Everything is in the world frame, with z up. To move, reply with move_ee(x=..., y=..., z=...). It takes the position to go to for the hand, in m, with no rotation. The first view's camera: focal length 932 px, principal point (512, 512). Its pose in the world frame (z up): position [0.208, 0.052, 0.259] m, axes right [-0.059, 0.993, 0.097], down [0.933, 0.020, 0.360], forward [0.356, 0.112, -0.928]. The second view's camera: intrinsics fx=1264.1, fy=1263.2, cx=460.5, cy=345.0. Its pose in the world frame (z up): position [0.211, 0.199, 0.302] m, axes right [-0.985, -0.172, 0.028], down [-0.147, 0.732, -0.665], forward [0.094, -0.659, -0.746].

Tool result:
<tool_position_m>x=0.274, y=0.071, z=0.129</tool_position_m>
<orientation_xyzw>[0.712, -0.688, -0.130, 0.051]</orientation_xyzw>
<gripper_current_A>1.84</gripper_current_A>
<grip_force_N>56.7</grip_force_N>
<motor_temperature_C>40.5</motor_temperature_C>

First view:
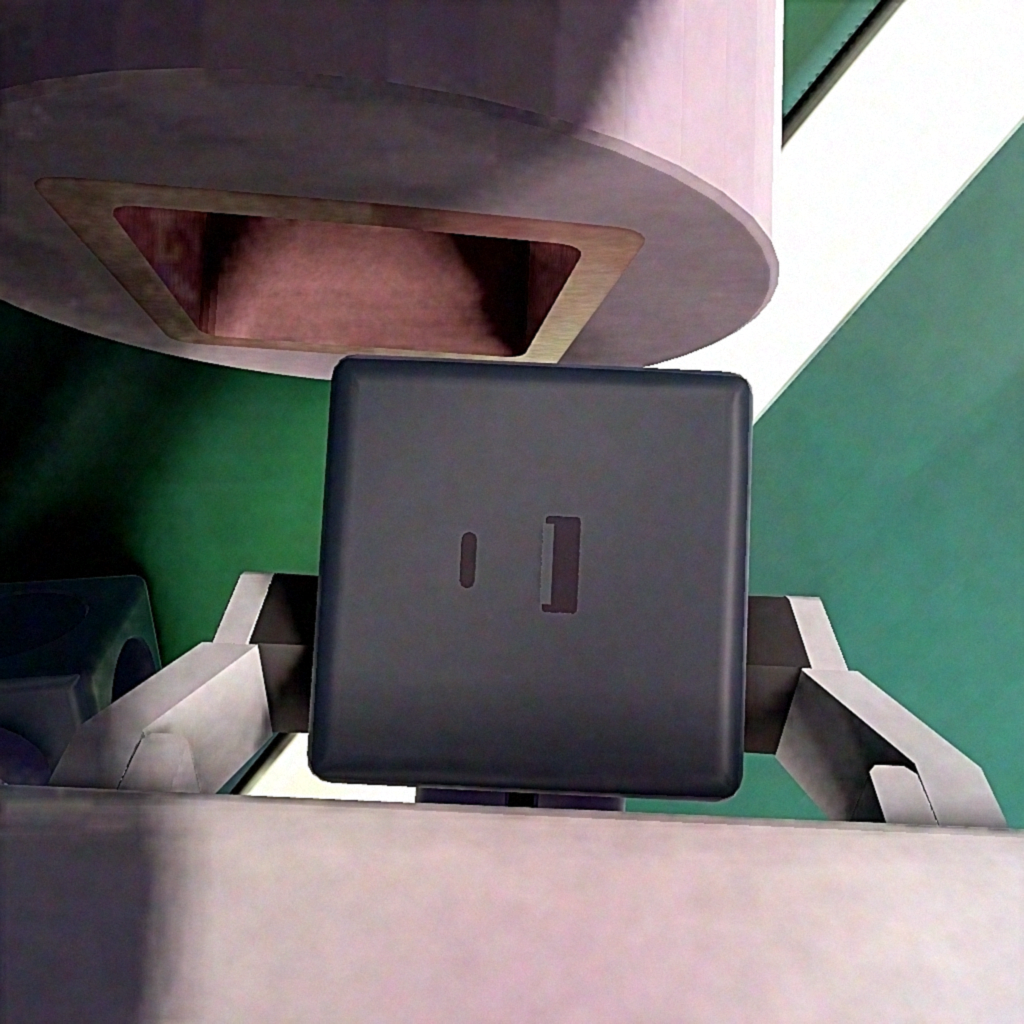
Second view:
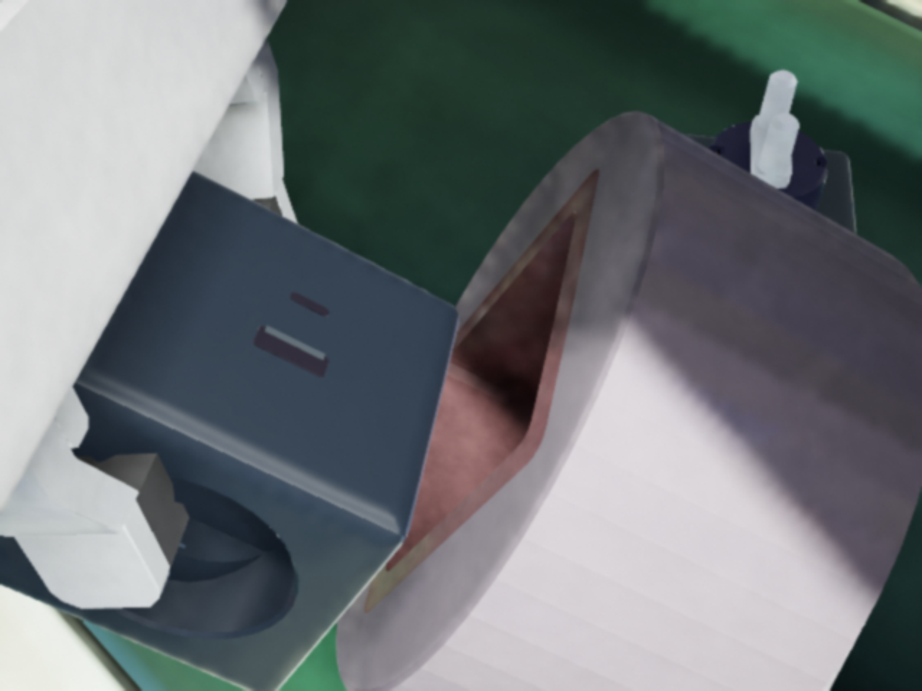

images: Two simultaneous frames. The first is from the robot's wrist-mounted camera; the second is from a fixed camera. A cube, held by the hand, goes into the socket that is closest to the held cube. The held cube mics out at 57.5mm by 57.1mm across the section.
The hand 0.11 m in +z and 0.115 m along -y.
move_ee(x=0.274, y=-0.044, z=0.239)

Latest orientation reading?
[0.712, -0.688, -0.130, 0.051]

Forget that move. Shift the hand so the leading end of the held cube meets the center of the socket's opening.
move_ee(x=0.259, y=0.043, z=0.131)
